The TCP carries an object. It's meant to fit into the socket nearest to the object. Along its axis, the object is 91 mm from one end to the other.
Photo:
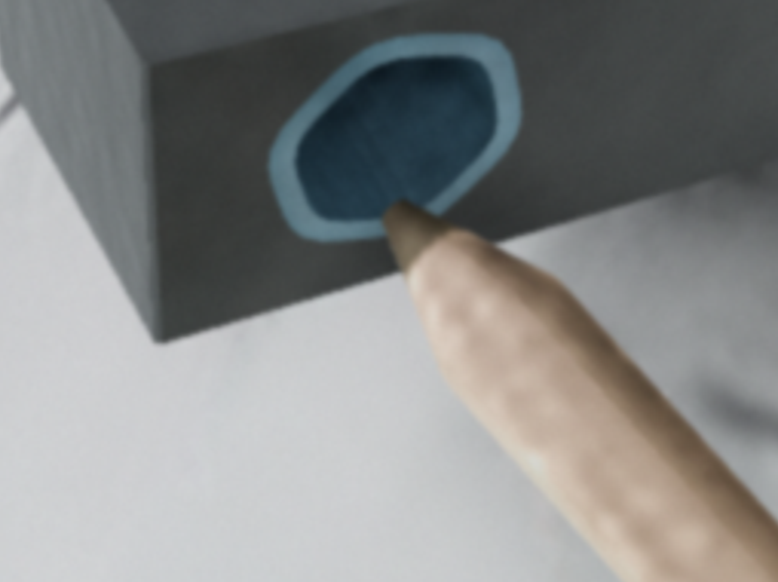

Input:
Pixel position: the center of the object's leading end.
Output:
(394, 211)
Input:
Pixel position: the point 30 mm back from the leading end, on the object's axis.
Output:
(650, 496)
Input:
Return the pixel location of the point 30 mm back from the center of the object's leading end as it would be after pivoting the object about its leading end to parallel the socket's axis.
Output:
(580, 511)
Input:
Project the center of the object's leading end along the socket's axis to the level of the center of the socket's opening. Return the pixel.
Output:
(376, 181)
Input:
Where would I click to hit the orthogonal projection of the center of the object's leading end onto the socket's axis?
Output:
(417, 171)
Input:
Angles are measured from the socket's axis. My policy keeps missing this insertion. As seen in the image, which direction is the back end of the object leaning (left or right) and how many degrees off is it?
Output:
Right, 10 degrees
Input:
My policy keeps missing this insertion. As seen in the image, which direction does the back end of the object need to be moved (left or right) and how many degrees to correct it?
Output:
Left, 10 degrees
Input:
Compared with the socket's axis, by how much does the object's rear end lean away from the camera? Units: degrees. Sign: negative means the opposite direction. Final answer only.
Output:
12
